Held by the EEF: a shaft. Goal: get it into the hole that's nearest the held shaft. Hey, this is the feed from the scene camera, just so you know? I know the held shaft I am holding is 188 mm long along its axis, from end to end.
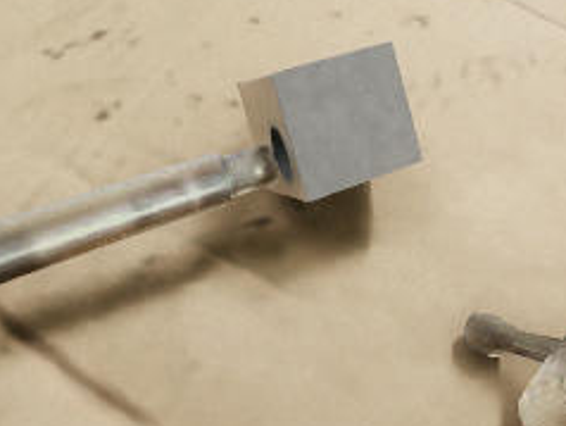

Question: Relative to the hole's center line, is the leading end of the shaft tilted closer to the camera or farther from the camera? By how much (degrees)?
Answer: farther, 1°
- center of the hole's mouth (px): (281, 154)
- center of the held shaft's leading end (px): (271, 163)
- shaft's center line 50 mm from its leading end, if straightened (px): (119, 214)
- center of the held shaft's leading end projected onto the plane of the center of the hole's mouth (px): (282, 159)
